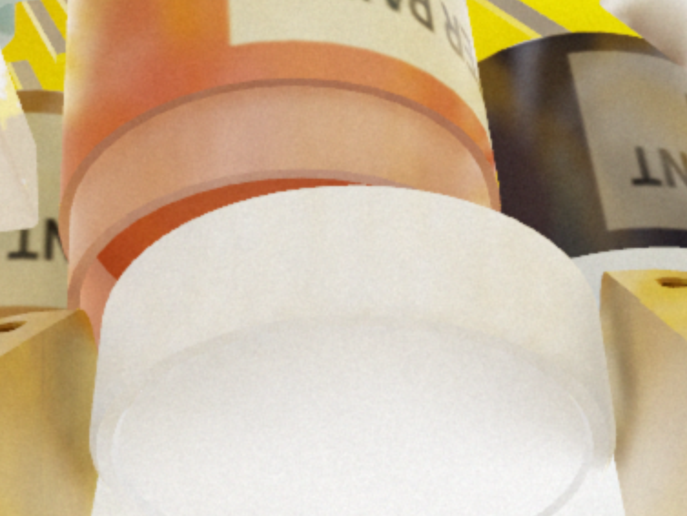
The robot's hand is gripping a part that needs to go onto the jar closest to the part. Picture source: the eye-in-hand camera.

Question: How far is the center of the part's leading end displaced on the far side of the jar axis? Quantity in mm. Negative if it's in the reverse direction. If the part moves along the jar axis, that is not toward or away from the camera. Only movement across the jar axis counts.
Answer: 1.1
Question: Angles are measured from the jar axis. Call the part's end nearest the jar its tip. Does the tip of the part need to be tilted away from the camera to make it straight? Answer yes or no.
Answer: no
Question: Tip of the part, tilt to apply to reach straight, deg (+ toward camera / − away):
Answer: 3°
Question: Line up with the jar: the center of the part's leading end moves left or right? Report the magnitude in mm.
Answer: left, 6.6 mm
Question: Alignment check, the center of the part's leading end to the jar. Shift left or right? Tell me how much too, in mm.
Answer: left, 6.6 mm
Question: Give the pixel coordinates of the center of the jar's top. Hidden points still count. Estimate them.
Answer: (285, 307)
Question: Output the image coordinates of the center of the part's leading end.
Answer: (348, 347)
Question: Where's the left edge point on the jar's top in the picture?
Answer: (69, 325)
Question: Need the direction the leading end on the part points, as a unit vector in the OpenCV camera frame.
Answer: [0.02, -0.81, 0.59]
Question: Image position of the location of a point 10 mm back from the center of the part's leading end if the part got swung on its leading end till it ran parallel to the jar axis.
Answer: (356, 426)
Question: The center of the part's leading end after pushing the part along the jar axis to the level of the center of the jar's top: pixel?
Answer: (345, 308)
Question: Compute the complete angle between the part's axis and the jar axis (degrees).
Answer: 5°
